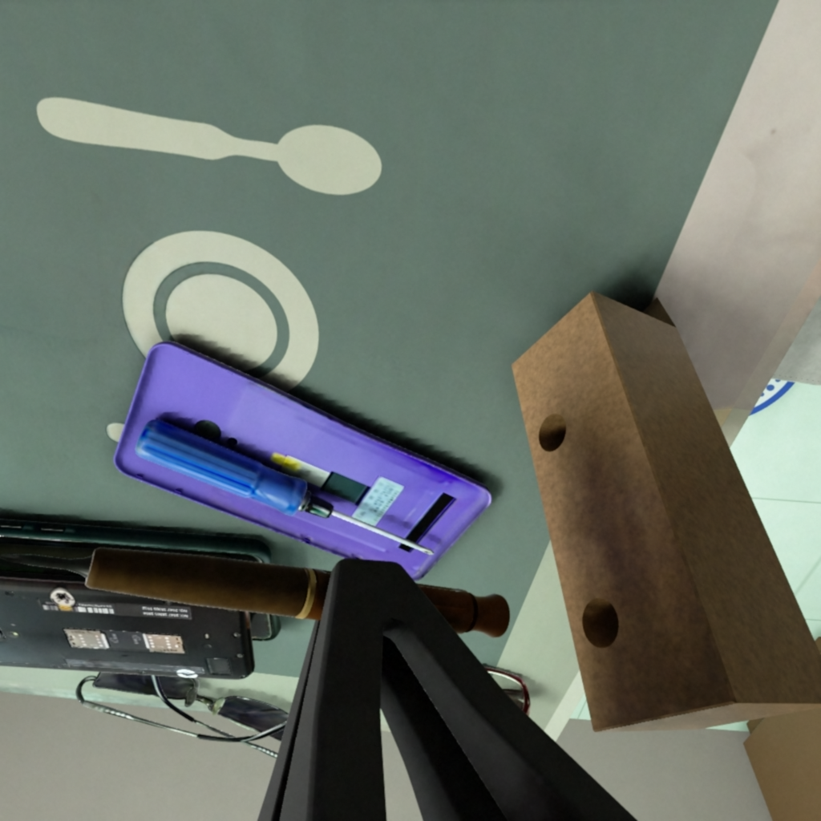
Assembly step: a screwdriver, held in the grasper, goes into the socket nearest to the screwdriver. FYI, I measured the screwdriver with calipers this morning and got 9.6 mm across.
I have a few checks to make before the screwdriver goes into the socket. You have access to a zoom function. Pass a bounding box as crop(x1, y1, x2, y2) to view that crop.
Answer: crop(430, 480, 690, 740)
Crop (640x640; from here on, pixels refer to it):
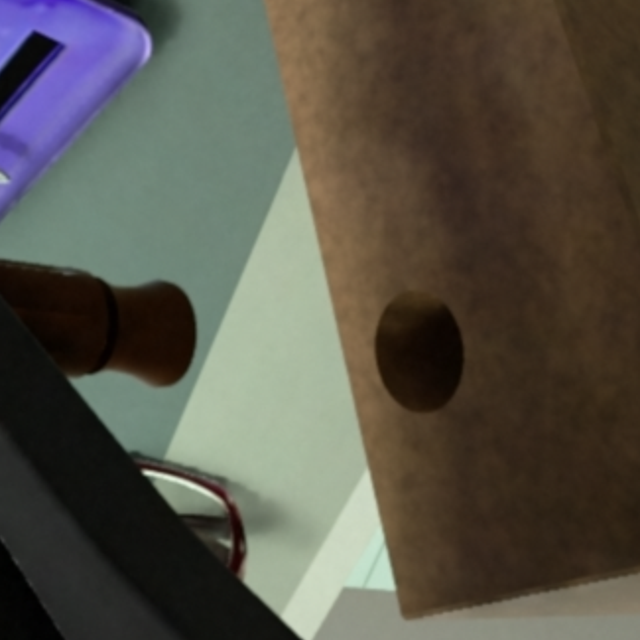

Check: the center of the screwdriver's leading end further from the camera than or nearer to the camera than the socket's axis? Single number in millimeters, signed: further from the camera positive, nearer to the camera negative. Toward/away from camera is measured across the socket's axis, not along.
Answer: 9

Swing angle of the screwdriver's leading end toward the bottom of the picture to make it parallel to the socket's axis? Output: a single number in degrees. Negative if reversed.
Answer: -1

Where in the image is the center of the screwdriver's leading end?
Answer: (168, 334)

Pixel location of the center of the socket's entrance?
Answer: (417, 350)

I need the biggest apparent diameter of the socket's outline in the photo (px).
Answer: 124 px

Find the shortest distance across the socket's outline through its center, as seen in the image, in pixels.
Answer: 89 px

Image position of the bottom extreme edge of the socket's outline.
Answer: (418, 413)

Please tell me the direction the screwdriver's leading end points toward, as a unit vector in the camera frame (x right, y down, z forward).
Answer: [0.86, 0.25, 0.45]

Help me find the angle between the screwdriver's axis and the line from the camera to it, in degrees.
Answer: 51 deg

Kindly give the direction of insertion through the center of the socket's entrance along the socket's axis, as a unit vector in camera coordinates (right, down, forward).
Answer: [0.86, 0.23, 0.46]

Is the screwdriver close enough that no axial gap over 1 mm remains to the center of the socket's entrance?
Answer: no

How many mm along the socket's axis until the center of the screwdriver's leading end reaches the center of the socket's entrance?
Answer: 23 mm

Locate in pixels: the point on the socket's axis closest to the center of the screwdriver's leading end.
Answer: (235, 334)

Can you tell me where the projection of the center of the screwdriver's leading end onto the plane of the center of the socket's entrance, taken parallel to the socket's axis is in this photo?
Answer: (345, 350)
